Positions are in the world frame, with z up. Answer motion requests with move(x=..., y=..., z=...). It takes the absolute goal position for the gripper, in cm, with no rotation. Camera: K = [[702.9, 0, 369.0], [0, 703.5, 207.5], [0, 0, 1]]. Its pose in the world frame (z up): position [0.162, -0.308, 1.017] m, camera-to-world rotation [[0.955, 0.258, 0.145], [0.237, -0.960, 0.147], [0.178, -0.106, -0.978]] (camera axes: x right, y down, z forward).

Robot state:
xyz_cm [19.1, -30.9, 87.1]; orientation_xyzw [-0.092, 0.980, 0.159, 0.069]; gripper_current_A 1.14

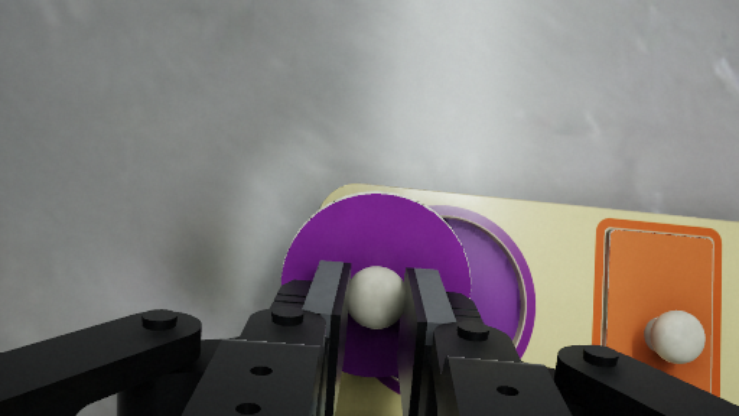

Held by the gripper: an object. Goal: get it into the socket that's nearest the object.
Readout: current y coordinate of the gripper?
-30.9

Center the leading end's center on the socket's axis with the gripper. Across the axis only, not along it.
move(x=21.1, y=-30.9, z=87.1)

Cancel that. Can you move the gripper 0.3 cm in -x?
move(x=18.8, y=-30.9, z=87.1)
